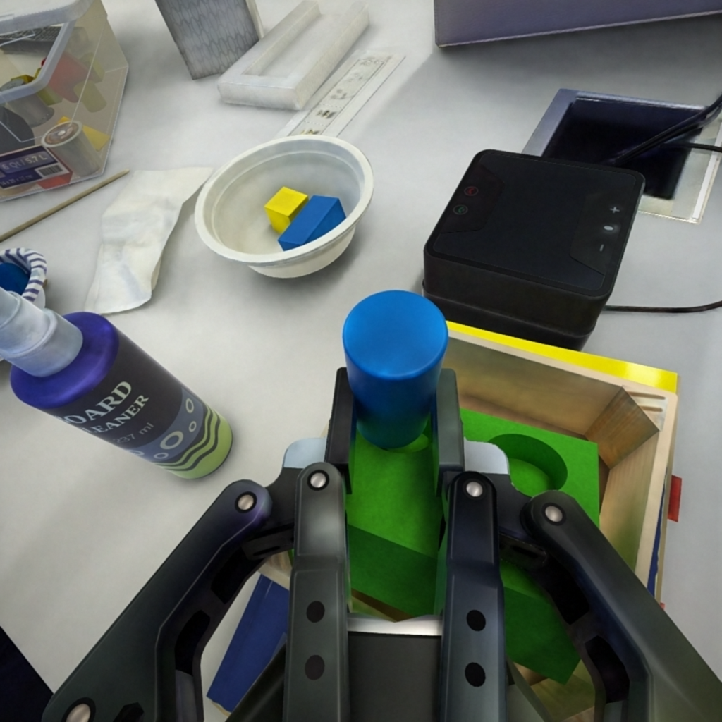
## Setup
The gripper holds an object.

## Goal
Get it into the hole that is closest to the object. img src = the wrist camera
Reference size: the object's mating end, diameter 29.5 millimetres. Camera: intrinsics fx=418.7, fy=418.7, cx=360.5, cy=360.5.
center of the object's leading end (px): (390, 413)
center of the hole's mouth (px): (400, 426)
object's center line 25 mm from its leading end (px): (391, 385)
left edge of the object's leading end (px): (353, 411)
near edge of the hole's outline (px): (399, 453)
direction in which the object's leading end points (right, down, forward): [0.05, 0.49, 0.87]
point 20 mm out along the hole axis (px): (402, 386)
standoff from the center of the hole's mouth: 6.8 mm
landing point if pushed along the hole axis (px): (390, 426)
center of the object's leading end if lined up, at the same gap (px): (401, 413)
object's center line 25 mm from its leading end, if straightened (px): (392, 360)
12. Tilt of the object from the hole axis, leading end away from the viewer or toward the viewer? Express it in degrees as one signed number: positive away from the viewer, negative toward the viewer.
28
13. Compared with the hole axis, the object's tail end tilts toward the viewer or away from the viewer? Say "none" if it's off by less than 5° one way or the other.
toward
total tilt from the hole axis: 28°
